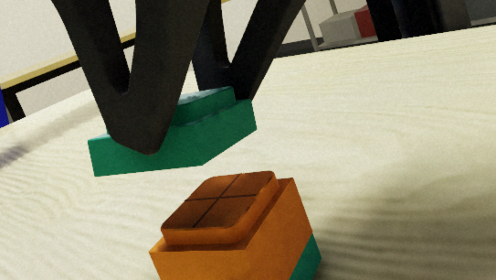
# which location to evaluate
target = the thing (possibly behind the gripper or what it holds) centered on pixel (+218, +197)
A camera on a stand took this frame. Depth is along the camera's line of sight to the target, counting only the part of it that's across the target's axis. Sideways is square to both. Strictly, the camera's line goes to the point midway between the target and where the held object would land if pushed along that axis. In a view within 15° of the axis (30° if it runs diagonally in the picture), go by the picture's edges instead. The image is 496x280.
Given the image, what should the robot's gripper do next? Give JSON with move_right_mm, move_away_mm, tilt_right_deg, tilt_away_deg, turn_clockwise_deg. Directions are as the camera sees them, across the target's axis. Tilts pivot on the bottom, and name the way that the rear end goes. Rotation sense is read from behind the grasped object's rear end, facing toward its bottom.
{"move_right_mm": 4.5, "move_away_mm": 1.6, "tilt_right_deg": -10, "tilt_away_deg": -7, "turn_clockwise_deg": 6}

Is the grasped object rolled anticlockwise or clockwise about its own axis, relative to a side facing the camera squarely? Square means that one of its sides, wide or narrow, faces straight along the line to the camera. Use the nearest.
clockwise

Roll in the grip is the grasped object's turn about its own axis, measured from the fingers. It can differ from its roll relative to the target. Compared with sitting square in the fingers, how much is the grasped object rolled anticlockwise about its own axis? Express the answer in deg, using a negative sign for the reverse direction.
12
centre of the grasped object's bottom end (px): (182, 151)
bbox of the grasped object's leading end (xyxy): [93, 129, 257, 177]
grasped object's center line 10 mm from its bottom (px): (174, 115)
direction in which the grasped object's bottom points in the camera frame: [0.20, 0.98, 0.01]
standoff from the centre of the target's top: 17.5 mm
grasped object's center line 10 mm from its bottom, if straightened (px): (168, 118)
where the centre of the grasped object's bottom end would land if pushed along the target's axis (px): (204, 207)
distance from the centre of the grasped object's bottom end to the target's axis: 4.7 mm
